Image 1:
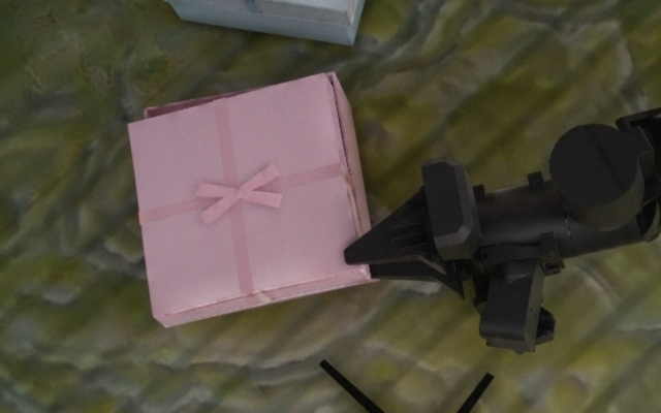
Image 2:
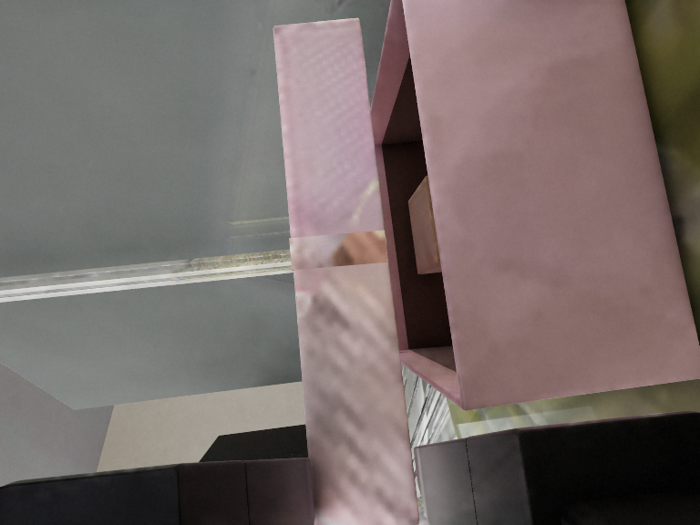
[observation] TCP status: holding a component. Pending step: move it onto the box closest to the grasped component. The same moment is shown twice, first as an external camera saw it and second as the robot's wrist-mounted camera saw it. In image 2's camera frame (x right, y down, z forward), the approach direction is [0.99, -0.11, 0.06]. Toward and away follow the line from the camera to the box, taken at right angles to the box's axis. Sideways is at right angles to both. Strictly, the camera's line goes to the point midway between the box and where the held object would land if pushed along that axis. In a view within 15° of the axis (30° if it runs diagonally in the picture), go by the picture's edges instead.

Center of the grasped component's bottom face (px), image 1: (251, 206)
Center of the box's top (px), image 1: (252, 179)
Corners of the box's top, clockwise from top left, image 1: (142, 108), (334, 68), (366, 252), (168, 292)
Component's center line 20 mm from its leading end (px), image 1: (244, 197)
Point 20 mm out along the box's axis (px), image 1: (246, 170)
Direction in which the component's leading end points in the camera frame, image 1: [0.23, 0.31, 0.92]
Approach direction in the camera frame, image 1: [0.16, 0.31, 0.94]
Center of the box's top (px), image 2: (391, 220)
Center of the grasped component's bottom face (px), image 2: (376, 272)
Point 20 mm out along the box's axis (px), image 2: (351, 225)
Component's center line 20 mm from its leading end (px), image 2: (335, 277)
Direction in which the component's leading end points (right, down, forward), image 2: [0.99, -0.11, -0.01]
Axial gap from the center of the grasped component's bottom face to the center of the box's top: 10.6 mm
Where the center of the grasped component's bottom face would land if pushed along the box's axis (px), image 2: (397, 270)
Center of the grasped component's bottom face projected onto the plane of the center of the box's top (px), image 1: (254, 210)
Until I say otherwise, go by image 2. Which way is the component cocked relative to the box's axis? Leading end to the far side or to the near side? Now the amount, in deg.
4° to the near side
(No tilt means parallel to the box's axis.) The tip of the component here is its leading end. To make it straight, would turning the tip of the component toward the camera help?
No
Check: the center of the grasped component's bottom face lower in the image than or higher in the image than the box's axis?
Lower
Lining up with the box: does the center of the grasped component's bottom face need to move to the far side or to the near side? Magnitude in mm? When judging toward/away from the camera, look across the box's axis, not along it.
2.1 mm to the far side
